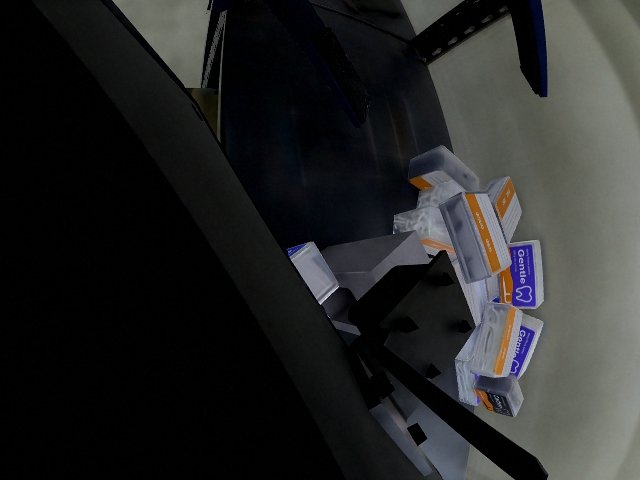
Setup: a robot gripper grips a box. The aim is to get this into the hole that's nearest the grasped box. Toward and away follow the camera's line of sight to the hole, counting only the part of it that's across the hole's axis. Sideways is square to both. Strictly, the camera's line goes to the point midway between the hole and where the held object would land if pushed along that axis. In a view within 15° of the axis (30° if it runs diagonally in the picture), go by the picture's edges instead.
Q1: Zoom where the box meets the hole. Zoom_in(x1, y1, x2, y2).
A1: zoom_in(180, 100, 460, 380)
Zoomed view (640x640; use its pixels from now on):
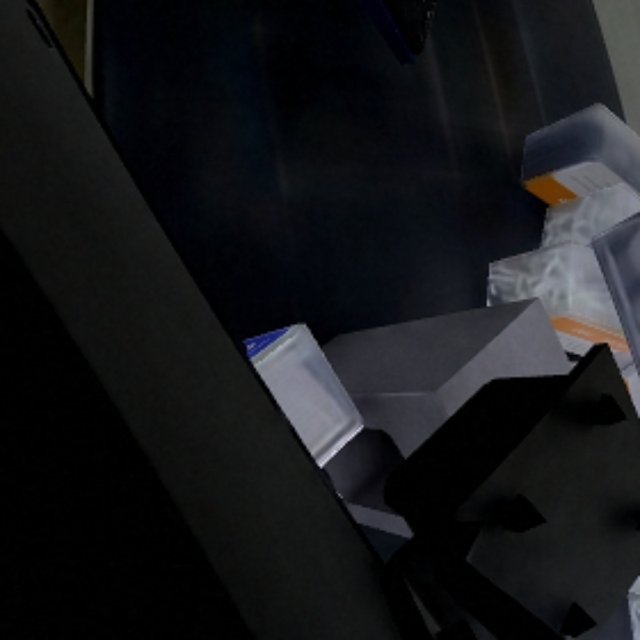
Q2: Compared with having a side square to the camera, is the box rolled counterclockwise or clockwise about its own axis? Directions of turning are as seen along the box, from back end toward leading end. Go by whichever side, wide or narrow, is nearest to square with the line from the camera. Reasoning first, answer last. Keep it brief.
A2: Across its leading end, its midline runs from (262, 334) to (317, 422)
Square to the camera, that would run from (257, 337) to (323, 420)
So it's rolled about 14° clockwise
Final answer: Clockwise
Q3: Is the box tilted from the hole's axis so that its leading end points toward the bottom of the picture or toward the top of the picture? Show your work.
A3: Leading end at (290, 378)
10 mm back along its center line: (267, 397)
If it were straight, that would be at (265, 397)
The difference has a component of 1.6 px toward the bottom of the picture
At about 3.31 px/mm, that's 1.6 / 3.31 = 0.5 mm
Its back end leans asin(0.5 / 10) = 3° that way, so its leading end points toward the top of the picture
Final answer: Up
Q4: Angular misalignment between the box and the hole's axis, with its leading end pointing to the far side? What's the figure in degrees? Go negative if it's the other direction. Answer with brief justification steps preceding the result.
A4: If it were straight, the box would be seen about 68° from end-on
It's seen about 63° from end-on
Its back end leans 68 - 63 = 5° to the near side, so its leading end points to the far side
Final answer: 5
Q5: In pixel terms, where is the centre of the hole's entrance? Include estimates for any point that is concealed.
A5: (362, 471)
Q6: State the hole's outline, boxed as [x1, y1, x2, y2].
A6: [293, 423, 445, 527]
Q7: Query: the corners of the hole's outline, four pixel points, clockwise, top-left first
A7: (293, 423), (388, 429), (445, 527), (343, 501)
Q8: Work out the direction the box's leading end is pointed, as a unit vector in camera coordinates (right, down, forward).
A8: [0.67, -0.51, 0.54]
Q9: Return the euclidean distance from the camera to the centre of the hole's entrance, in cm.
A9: 20.9 cm
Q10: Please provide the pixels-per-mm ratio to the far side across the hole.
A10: 1.2
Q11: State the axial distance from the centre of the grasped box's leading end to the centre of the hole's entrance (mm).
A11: 4.8
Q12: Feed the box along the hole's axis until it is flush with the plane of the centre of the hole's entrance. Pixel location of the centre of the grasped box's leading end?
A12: (301, 370)
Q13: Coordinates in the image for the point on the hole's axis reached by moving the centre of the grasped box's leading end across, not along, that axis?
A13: (352, 480)
